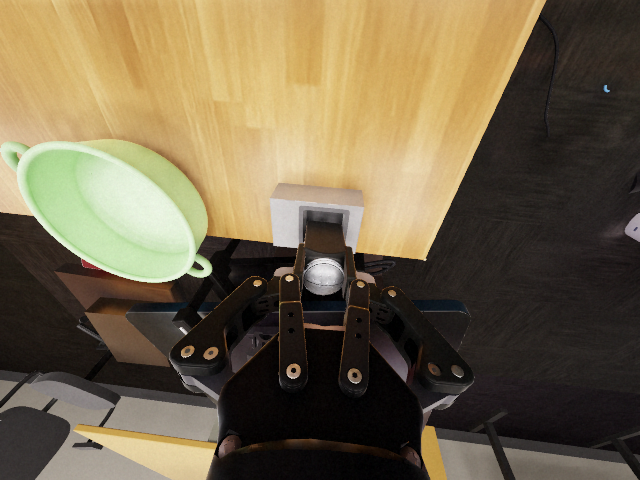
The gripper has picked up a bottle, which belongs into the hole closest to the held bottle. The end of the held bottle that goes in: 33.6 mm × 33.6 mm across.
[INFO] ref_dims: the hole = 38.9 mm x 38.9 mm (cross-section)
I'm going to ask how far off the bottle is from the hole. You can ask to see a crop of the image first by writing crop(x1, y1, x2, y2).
crop(240, 180, 400, 340)
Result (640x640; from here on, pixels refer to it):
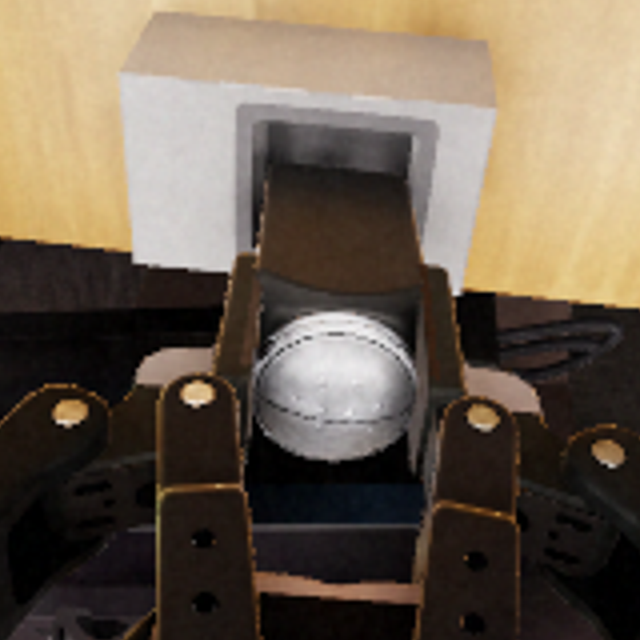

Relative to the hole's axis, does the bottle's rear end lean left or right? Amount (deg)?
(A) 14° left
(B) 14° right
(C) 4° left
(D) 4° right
D

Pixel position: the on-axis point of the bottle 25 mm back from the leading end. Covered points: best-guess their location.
(331, 281)

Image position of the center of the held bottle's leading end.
(330, 227)

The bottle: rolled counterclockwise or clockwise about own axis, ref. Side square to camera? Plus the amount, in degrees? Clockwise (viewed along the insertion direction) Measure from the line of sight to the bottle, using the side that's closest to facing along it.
8° clockwise

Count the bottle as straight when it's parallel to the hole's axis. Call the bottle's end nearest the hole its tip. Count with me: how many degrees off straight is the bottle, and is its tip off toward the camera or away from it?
8 degrees, away from the camera.

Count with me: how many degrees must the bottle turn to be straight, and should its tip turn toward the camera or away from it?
8 degrees, toward the camera.

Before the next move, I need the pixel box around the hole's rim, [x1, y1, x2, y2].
[250, 118, 421, 266]

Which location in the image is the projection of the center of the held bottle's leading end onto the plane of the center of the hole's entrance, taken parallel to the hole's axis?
(331, 219)

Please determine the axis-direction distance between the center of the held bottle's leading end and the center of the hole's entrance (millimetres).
3.5

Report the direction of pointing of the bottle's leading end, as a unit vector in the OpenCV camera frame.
[0.00, -0.49, 0.87]

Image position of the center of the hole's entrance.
(330, 196)

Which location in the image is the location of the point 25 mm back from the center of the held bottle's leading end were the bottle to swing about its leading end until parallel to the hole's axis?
(321, 293)

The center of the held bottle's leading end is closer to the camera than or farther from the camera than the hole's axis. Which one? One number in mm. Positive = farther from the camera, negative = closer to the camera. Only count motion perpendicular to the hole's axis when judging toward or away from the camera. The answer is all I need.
6.9

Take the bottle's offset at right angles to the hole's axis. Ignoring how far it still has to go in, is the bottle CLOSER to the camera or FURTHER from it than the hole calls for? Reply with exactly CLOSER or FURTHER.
FURTHER
